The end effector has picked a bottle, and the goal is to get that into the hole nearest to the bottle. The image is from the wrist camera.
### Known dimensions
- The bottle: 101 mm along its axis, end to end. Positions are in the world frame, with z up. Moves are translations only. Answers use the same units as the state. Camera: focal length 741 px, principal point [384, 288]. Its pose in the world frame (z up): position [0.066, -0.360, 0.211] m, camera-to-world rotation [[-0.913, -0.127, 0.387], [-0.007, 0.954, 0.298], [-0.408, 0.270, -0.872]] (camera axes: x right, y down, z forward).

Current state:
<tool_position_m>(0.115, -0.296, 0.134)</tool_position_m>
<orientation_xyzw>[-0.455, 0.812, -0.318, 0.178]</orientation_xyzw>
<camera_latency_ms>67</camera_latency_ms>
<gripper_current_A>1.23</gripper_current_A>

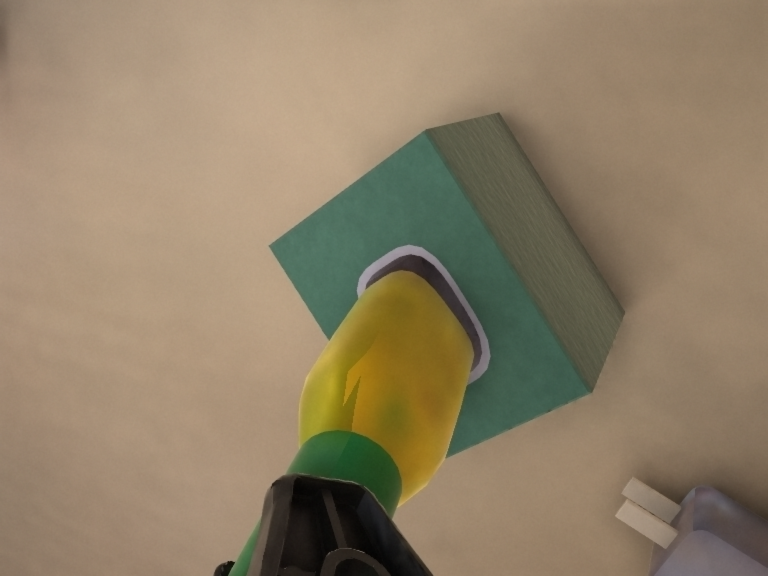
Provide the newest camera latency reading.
67 ms

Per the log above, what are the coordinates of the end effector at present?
(0.115, -0.296, 0.134)
